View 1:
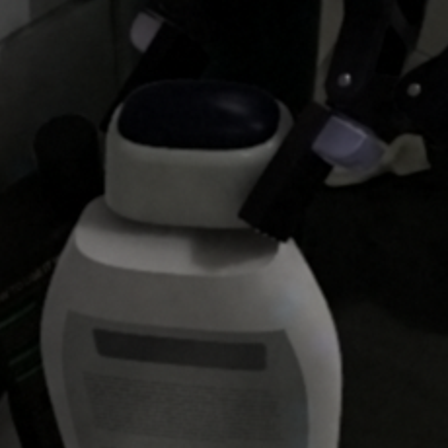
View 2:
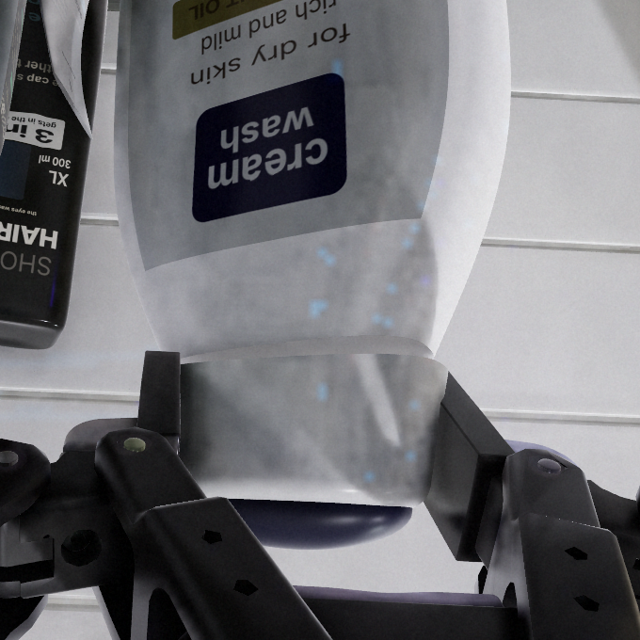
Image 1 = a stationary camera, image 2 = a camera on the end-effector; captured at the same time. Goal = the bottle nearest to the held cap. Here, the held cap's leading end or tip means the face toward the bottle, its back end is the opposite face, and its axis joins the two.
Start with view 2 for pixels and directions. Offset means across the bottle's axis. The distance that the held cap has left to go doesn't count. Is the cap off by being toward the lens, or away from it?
Toward the lens, 14.8 mm.
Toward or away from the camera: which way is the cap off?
Toward the camera
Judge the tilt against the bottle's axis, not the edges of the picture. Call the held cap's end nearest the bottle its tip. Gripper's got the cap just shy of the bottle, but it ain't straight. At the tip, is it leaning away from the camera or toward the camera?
Toward
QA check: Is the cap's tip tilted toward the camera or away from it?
The tip is tilted 5° toward the camera.
